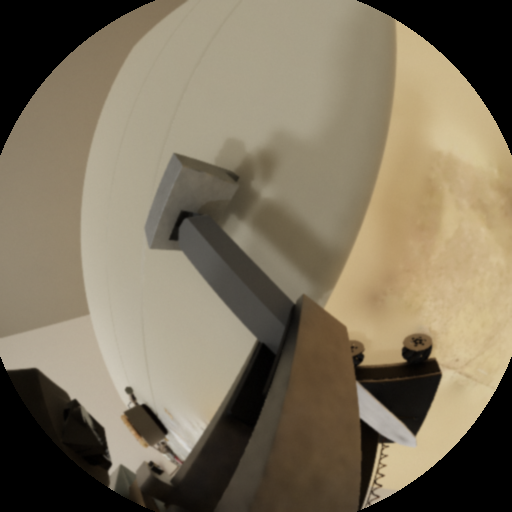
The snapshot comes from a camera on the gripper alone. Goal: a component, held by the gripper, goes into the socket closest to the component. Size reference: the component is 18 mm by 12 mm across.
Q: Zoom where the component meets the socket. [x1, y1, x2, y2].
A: [100, 140, 300, 340]
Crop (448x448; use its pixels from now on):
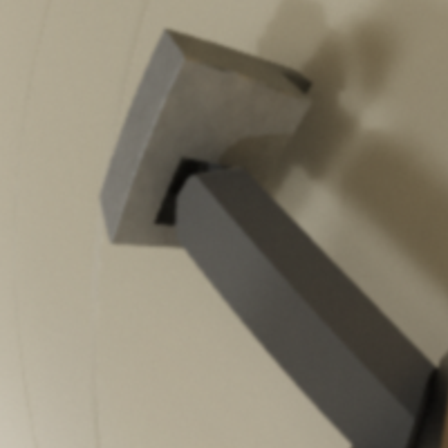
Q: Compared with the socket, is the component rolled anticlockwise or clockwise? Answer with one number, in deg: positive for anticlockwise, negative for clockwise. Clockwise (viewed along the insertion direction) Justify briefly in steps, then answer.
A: Across its leading end, its midline runs from (176, 198) to (221, 188)
Matched to the socket, that would run from (178, 193) to (219, 192)
So it's rolled about 11° anticlockwise
Answer: 11
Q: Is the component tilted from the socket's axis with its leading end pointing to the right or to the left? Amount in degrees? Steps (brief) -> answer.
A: Leading end at (199, 193)
50 mm back along its center line: (355, 367)
If it were straight, that would be at (309, 387)
The difference has a component of 52.8 px to the right
At about 5.97 px/mm, that's 52.8 / 5.97 = 8.8 mm
Its rear end leans asin(8.8 / 50) = 10° that way, so its leading end points to the left
Answer: 10 deg left
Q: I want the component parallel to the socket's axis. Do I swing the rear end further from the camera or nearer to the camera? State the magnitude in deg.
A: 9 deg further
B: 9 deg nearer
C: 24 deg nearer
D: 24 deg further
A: B
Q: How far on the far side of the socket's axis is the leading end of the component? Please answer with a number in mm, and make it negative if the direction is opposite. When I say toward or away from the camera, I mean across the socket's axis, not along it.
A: -3.3
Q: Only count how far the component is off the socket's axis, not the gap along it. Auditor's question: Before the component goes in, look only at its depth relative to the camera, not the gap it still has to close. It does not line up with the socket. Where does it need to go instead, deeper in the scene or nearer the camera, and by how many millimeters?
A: Deeper in the scene, 3.3 mm
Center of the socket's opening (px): (190, 195)
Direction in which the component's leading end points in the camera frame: [-0.68, -0.67, 0.30]
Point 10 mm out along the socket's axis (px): (204, 222)
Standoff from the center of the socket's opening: 4.4 mm
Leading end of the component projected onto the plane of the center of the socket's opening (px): (193, 181)
